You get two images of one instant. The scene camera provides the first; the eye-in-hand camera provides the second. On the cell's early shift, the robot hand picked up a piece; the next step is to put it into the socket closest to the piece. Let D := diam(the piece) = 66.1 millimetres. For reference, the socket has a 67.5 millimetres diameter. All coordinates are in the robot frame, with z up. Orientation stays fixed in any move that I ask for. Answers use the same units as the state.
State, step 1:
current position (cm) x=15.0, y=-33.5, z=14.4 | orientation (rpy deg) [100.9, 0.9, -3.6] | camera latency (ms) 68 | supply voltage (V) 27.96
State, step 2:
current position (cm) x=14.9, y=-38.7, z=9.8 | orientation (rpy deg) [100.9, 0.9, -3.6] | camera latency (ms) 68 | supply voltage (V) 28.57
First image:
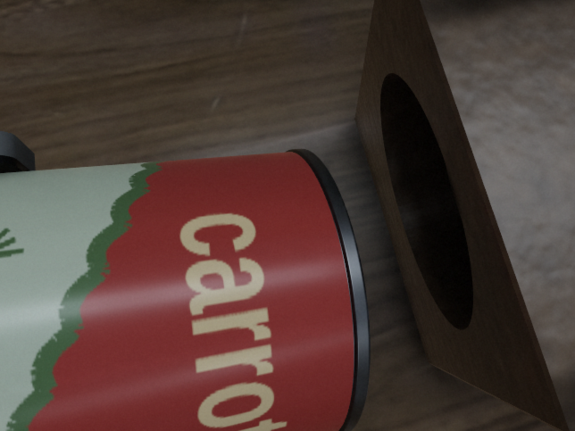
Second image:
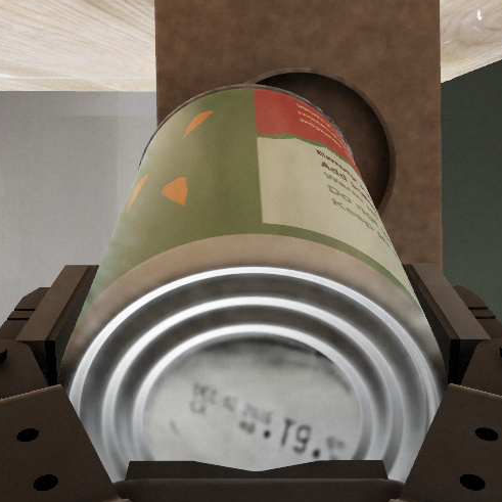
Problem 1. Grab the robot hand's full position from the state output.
x=14.9, y=-38.7, z=9.8
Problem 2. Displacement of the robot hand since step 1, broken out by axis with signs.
x=-0.1, y=-5.2, z=-4.6
